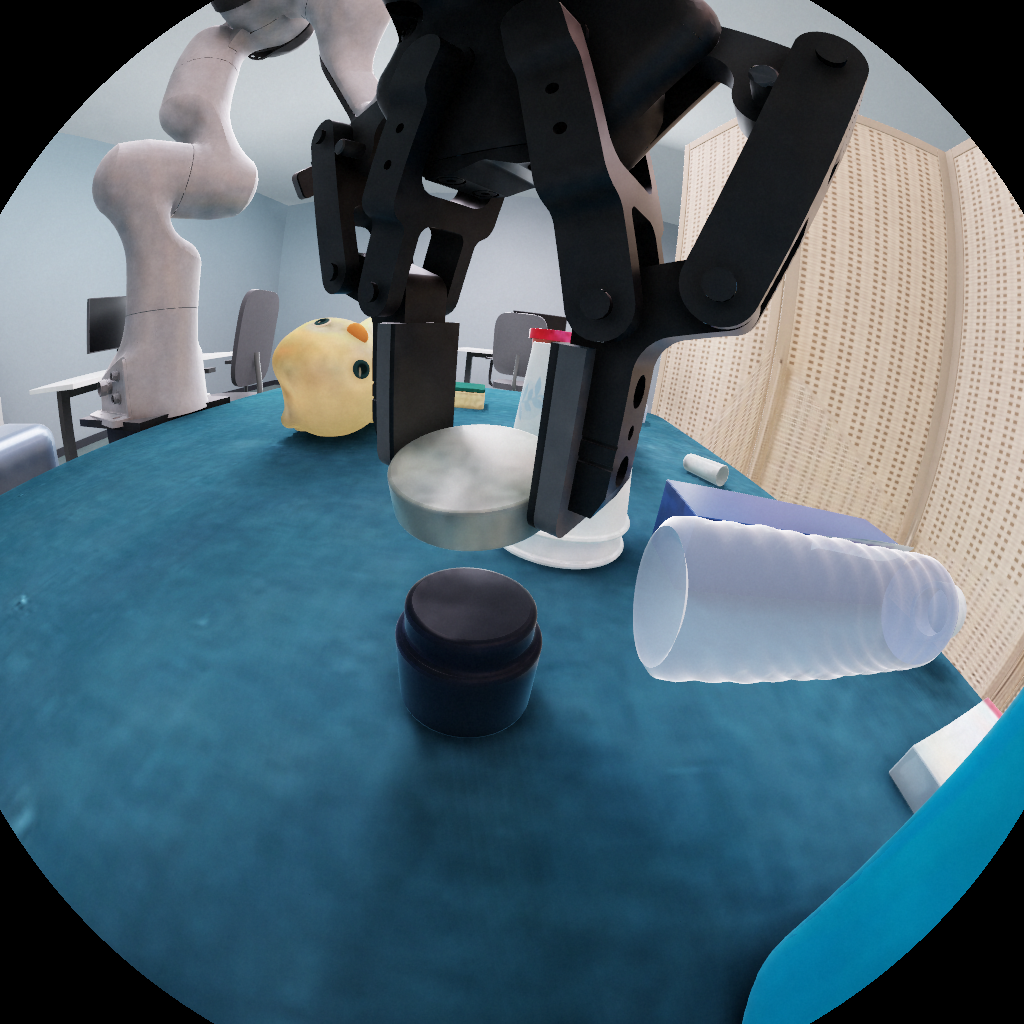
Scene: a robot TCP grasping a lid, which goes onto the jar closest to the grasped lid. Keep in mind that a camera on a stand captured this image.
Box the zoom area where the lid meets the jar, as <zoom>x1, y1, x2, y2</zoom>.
<zoom>340, 420, 610, 690</zoom>
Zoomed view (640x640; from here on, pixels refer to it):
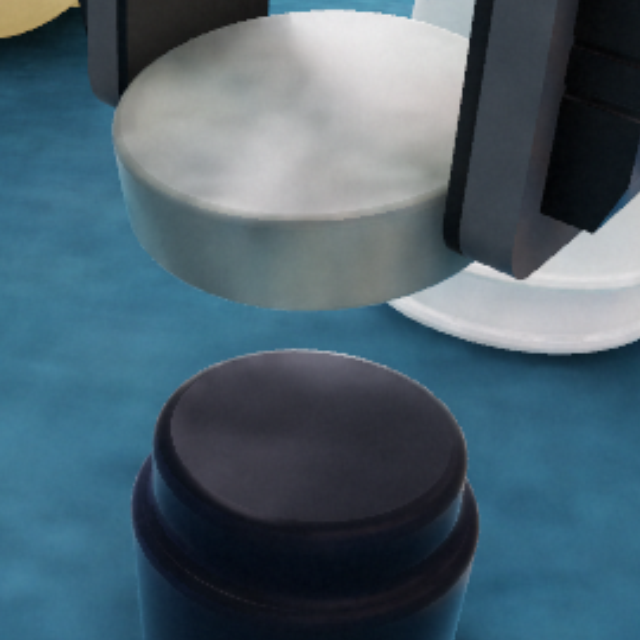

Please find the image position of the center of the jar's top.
[312, 427]

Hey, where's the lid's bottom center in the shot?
[321, 182]

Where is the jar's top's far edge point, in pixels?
[318, 344]

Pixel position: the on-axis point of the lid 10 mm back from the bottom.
[317, 97]

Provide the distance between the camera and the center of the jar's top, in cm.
10.6 cm

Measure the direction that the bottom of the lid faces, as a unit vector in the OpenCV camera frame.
[-0.01, 0.80, 0.60]

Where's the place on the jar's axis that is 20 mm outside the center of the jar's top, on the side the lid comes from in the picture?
[326, 264]

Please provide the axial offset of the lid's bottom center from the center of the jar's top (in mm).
26.0 mm

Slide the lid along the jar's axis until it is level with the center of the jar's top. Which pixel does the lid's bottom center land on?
[304, 392]

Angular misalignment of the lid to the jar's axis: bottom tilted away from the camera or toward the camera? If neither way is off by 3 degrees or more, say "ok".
away

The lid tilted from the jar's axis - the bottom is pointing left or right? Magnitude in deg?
right, 7 degrees

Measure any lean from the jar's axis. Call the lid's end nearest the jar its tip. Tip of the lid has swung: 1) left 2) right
2

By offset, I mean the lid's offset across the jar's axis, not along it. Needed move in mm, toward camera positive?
6.5 mm
